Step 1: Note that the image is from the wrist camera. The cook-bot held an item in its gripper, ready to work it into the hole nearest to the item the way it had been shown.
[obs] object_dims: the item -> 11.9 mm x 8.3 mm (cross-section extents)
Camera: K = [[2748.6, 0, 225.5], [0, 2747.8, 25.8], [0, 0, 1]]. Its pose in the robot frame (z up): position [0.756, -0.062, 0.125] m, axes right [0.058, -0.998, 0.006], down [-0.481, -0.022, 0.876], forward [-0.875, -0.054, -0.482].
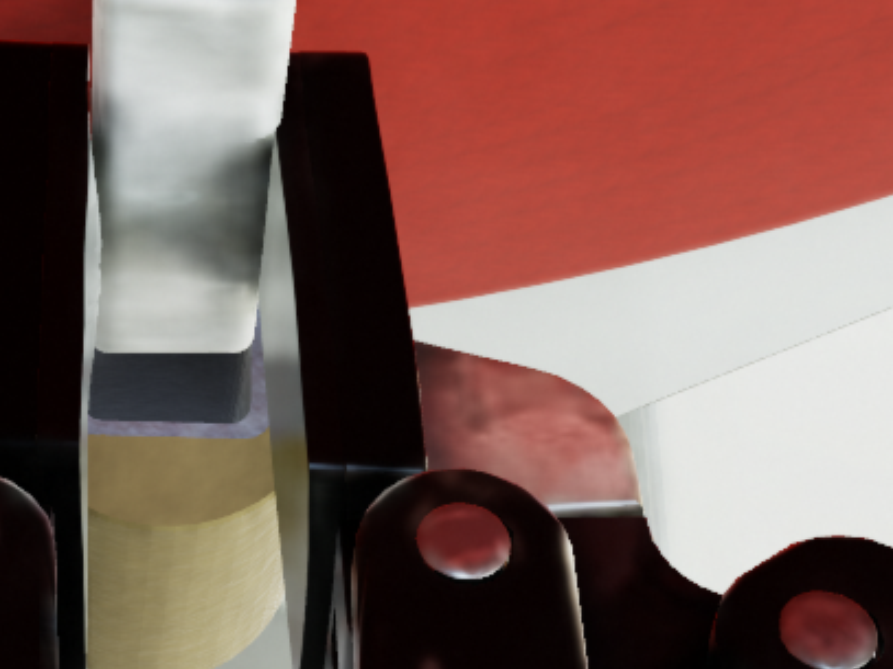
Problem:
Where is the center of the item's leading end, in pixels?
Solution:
(170, 308)
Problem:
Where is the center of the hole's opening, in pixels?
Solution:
(166, 363)
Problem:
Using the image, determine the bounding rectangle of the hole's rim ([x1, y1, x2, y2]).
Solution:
[80, 303, 251, 424]
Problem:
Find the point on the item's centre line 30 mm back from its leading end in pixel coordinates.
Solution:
(185, 91)
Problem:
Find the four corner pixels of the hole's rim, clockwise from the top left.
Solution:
(84, 303), (251, 307), (251, 424), (80, 419)
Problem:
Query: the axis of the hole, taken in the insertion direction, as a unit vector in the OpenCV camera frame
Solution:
[-0.06, 0.48, 0.87]
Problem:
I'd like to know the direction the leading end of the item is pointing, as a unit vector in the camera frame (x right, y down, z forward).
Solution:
[-0.05, 0.55, 0.83]
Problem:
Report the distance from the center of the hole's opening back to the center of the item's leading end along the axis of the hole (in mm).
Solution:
18.6 mm
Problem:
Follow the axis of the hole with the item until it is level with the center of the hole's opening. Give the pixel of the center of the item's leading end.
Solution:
(161, 401)
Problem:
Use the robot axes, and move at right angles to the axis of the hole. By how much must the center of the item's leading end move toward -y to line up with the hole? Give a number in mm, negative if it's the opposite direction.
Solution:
0.5
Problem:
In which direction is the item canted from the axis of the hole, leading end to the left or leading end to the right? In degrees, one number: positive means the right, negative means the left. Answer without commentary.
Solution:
1
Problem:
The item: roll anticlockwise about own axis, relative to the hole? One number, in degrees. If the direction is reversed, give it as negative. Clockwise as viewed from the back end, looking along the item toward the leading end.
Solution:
2
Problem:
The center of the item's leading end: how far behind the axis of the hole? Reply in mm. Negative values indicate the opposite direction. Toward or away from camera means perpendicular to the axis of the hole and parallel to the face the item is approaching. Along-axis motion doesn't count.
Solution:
-3.2
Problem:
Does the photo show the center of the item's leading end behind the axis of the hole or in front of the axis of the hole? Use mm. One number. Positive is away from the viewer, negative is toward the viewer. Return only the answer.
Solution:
-3.2
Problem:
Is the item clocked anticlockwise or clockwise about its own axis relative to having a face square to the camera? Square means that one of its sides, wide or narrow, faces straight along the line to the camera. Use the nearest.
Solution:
Anticlockwise
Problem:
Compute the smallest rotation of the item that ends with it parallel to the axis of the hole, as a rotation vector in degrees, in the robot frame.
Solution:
[0, -5, 0]
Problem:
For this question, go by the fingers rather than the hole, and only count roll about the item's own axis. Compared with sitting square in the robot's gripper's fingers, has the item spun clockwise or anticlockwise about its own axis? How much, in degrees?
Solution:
Anticlockwise, 1°
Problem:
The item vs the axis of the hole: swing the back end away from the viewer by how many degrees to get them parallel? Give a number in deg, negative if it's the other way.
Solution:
-5
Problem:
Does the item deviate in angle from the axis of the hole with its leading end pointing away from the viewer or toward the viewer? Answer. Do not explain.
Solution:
Toward
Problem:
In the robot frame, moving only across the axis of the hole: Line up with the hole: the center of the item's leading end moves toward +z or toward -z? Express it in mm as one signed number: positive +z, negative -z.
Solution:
-3.2
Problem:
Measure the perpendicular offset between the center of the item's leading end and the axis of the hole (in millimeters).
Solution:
3.2 mm
